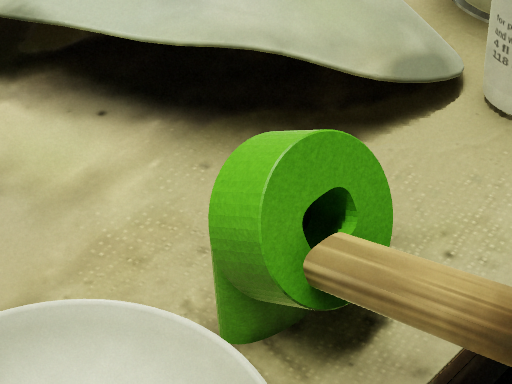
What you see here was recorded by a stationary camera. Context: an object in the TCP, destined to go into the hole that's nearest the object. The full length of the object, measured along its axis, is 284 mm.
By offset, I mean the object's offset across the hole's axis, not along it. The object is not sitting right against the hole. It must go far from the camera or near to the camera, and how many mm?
Far from the camera, by 4.3 mm.
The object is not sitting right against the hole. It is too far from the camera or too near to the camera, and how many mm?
Too near to the camera, by 4.3 mm.
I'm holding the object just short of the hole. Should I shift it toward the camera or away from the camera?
I should shift it away from the camera.
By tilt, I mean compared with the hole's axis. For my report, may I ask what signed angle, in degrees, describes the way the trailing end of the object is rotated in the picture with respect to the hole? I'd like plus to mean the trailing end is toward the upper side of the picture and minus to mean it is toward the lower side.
-9°
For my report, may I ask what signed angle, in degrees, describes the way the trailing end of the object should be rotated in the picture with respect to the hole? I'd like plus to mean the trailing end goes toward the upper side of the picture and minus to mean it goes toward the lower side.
+9°
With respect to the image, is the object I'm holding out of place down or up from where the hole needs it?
down
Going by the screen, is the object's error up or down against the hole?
The error is down on the screen.
